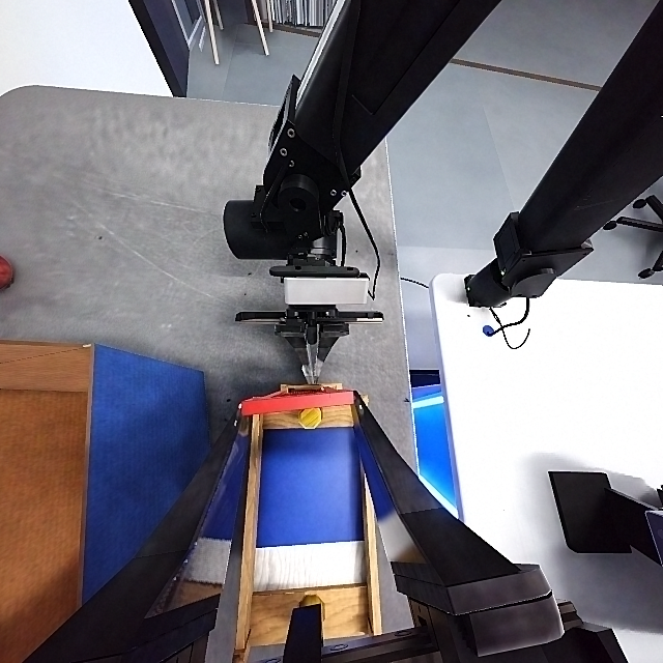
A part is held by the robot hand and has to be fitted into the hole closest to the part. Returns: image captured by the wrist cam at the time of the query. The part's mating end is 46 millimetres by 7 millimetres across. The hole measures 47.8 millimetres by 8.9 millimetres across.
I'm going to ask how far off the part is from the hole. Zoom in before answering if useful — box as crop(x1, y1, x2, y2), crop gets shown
crop(250, 330, 370, 450)
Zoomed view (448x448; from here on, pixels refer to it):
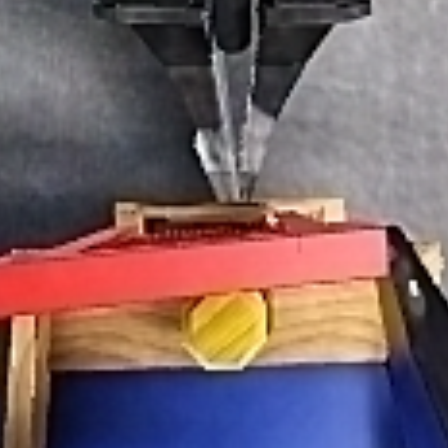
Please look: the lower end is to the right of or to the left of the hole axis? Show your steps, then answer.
Lower end at [204, 232], hole at [230, 228]
Gap along the axis ≈ 8.4 mm
Pushed straight in, it lands at [206, 233]
Its miss has a component of 23.9 px to the left
Scale that way ≈ 3.75 px/mm
Offset = 23.9 / 3.75 = 6.4 mm
=> Left
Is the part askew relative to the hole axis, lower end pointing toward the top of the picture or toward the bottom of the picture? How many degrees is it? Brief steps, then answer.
Lower end at [204, 232]
50 mm back along its center line: [197, 246]
If it were straight, that would be at [192, 223]
The difference has a component of 22.8 px toward the bottom of the picture
At about 5.24 px/mm, that's 22.8 / 5.24 = 4.4 mm
Its rear end leans asin(4.4 / 50) = 5° that way, so its lower end points toward the top of the picture
=> Up, 5°
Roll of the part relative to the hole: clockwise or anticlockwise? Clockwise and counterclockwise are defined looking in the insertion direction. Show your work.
Across its lower end, its midline runs from [118, 240] to [288, 224]
Matched to the hole, that would run from [118, 234] to [289, 230]
So it's rolled about 4° anticlockwise
=> Anticlockwise
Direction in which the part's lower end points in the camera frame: [-0.09, 0.21, 0.97]
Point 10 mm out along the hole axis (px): [229, 226]
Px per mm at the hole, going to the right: 3.7
